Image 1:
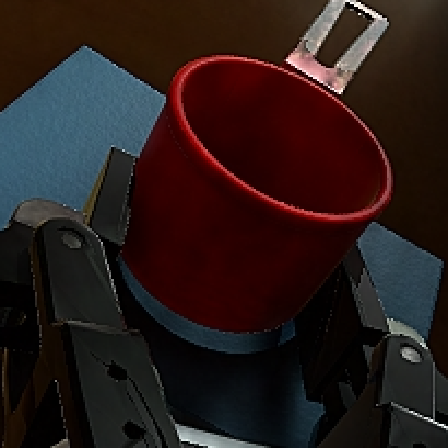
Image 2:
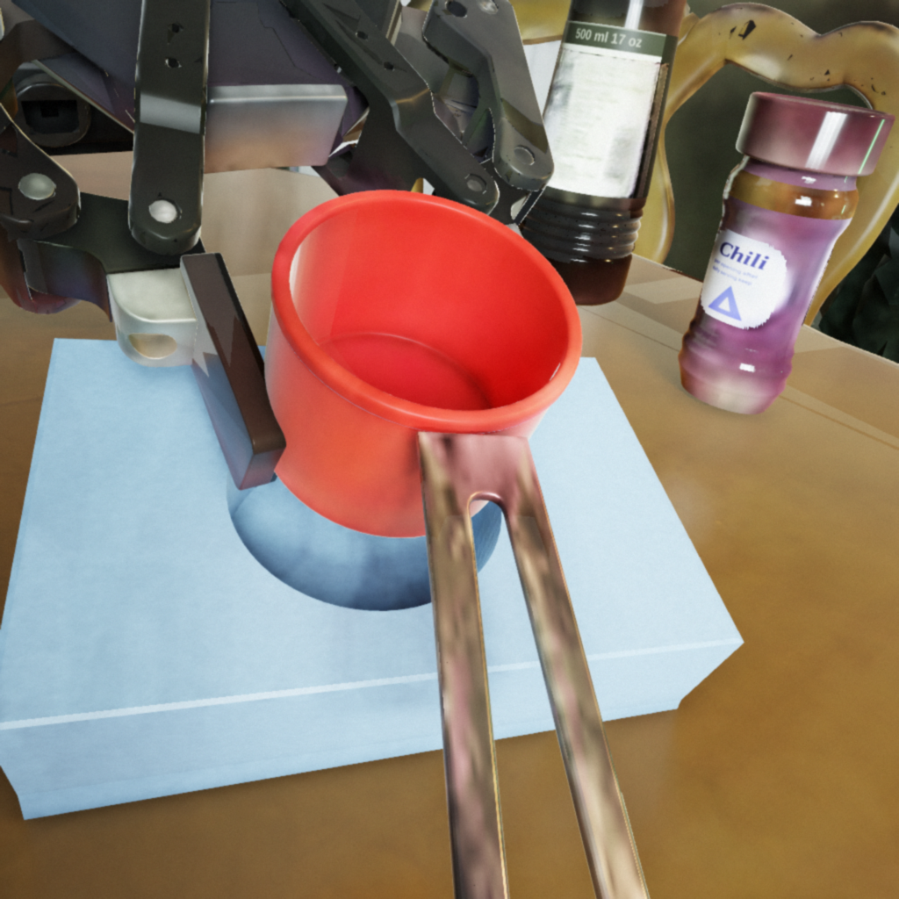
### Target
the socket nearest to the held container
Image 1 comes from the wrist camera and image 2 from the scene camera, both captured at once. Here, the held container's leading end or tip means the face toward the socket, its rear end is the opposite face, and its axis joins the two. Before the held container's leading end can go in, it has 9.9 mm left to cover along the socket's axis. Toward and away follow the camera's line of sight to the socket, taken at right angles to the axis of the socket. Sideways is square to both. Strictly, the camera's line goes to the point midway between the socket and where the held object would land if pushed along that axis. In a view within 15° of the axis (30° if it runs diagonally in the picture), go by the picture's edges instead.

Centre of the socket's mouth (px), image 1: [222, 254]
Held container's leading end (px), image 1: [214, 246]
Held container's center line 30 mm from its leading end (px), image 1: [273, 152]
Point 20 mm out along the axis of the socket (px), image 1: [255, 207]
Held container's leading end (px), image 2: [387, 426]
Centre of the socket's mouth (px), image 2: [369, 488]
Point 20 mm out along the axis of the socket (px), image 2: [387, 418]
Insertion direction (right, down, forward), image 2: [-0.24, 0.67, 0.71]
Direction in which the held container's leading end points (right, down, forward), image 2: [-0.28, 0.55, 0.78]
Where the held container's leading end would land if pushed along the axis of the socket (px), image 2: [378, 460]
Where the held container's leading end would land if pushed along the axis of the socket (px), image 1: [199, 267]
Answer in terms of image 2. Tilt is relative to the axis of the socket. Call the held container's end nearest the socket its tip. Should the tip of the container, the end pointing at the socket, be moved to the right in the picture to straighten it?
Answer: Yes
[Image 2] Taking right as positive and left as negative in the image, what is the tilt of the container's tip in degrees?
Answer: -4°
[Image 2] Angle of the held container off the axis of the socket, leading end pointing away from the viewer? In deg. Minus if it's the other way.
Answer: +7
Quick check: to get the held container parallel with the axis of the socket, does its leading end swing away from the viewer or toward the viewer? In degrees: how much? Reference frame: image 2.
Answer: Toward, 7°
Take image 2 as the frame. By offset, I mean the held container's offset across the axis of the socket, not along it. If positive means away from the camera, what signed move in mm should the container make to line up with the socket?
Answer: -8.0 mm
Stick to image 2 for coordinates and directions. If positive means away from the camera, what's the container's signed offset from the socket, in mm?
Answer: +8.0 mm
